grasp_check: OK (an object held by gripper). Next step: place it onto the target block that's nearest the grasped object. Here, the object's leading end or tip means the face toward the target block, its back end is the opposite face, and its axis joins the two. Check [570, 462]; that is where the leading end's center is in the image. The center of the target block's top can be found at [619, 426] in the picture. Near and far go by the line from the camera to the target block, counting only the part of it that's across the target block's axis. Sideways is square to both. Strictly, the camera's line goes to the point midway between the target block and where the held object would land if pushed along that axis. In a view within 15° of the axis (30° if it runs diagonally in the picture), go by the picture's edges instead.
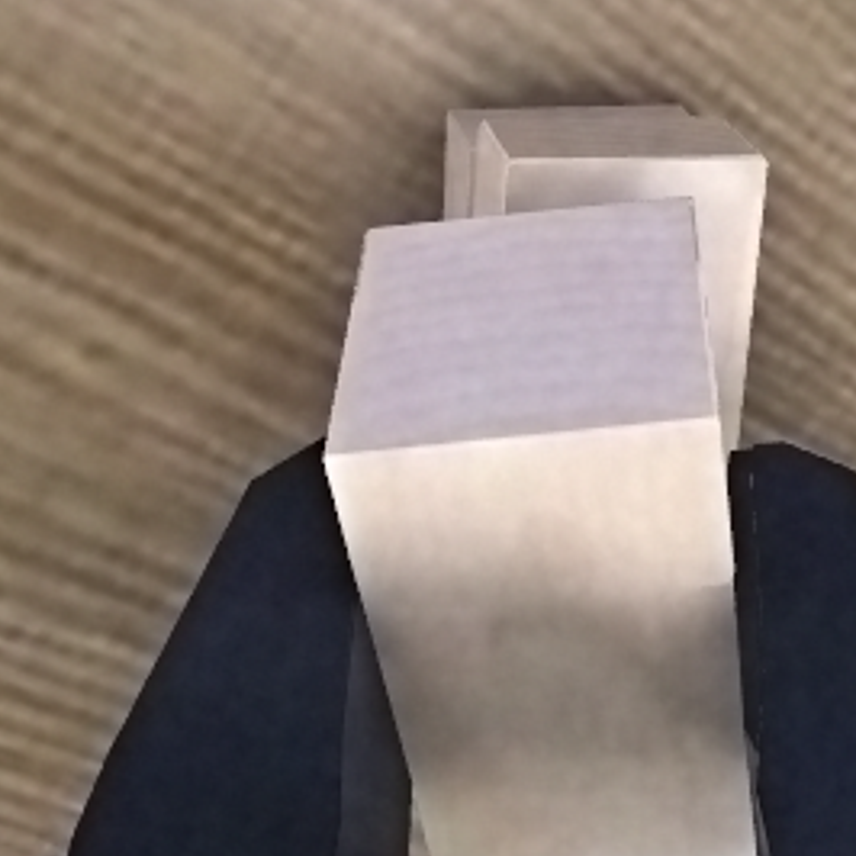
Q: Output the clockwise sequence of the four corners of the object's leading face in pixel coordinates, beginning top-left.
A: [365, 226], [693, 192], [739, 656], [469, 682]

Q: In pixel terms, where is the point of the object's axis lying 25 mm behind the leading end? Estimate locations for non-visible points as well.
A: [570, 675]

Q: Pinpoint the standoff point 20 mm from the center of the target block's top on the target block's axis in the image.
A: [675, 525]

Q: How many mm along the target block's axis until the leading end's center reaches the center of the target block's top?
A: 12 mm

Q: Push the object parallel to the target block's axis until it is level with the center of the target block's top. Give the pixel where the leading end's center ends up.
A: [542, 405]

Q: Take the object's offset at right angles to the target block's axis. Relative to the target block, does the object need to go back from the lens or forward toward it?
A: Back from the lens, 7 mm.

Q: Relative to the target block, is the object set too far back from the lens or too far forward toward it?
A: Too far forward toward the lens, 7 mm.

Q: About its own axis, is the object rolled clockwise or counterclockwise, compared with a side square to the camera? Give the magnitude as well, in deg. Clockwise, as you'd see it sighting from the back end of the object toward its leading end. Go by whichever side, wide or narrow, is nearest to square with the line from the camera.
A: Counterclockwise, 7°

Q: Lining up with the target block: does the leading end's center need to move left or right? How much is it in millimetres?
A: Right, 6 mm

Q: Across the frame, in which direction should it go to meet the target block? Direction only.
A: right

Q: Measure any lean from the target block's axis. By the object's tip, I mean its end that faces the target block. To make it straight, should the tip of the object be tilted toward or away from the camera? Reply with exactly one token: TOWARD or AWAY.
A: AWAY

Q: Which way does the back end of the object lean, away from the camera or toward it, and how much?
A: Away from the camera, 8 degrees.

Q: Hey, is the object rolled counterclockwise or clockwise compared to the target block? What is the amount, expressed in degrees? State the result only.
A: Counterclockwise, 13°

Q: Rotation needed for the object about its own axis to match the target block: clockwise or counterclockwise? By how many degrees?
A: Clockwise, 13°

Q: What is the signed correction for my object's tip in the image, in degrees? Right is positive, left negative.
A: -19°
